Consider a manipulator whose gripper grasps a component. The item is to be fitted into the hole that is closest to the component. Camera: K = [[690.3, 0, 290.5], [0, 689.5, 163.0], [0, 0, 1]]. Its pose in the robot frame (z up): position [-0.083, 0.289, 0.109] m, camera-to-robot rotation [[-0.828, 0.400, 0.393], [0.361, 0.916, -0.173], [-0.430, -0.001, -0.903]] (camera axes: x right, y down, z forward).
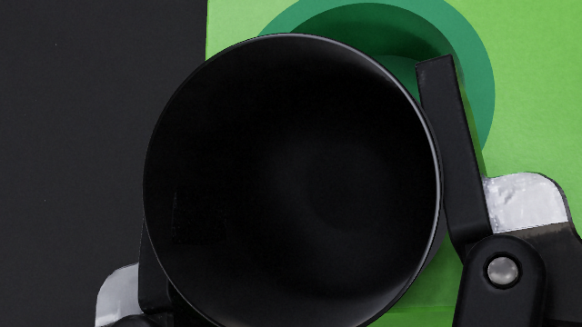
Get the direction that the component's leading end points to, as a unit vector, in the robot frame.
[0.13, -0.03, -0.99]

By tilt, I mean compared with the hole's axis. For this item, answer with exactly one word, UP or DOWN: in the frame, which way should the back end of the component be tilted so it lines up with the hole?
UP

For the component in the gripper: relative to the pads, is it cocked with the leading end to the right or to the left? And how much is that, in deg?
Left, 1°

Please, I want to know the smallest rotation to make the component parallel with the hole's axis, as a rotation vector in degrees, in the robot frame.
[15, -6, 2]

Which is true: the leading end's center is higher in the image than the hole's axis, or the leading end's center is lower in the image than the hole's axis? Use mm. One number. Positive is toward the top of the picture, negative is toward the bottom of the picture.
-24.5

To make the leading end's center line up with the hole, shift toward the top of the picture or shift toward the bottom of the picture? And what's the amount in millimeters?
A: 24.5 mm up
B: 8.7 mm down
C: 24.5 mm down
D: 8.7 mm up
A

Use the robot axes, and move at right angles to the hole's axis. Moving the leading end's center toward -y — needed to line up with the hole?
Yes

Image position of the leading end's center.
(350, 187)

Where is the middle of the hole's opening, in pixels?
(353, 100)

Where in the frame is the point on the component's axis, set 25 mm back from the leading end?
(323, 187)

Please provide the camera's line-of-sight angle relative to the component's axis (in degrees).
13°

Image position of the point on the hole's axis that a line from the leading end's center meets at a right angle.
(350, 94)

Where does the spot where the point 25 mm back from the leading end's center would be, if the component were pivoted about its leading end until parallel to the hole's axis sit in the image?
(324, 154)

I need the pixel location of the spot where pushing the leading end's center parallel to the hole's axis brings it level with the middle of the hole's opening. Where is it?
(353, 191)

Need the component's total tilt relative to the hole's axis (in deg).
16°
